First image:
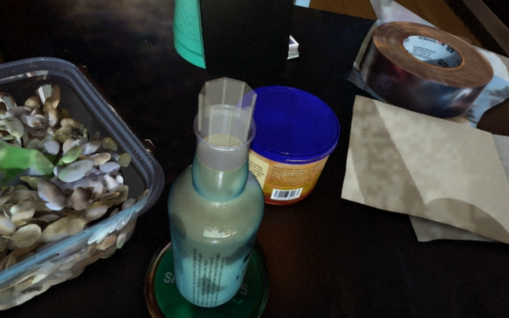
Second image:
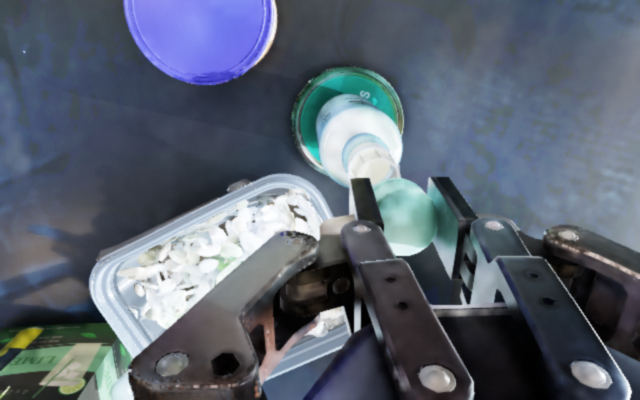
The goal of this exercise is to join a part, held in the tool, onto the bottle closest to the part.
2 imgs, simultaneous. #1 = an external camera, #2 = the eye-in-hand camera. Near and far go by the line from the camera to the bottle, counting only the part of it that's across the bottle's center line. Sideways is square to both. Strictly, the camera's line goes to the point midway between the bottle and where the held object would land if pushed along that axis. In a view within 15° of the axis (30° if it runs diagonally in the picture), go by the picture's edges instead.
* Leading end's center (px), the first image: (216, 48)
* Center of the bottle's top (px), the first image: (228, 94)
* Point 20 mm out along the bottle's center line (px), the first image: (233, 42)
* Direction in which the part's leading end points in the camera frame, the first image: [-0.21, 0.67, 0.71]
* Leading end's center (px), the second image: (393, 208)
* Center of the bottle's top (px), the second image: (378, 180)
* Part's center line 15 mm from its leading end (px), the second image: (401, 219)
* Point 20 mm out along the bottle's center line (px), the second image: (386, 194)
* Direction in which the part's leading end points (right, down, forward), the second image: [-0.02, -0.24, 0.97]
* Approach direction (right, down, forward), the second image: [-0.03, -0.31, 0.95]
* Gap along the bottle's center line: 20.0 mm
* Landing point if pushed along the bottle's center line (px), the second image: (385, 193)
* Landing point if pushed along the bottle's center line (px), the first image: (213, 101)
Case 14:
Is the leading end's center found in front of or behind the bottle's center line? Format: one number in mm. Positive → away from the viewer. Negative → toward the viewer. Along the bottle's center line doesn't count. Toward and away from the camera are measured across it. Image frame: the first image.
-4.6
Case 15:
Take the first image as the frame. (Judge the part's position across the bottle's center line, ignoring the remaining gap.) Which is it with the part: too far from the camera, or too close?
Too close to the camera, 4.6 mm.
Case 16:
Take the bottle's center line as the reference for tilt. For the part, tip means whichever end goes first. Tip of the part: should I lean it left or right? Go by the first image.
Right.
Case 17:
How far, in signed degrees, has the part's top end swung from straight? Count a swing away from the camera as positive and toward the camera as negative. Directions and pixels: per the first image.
+2°
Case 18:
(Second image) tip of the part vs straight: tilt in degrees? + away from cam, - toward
+4°
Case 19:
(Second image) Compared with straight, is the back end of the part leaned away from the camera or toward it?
Toward the camera
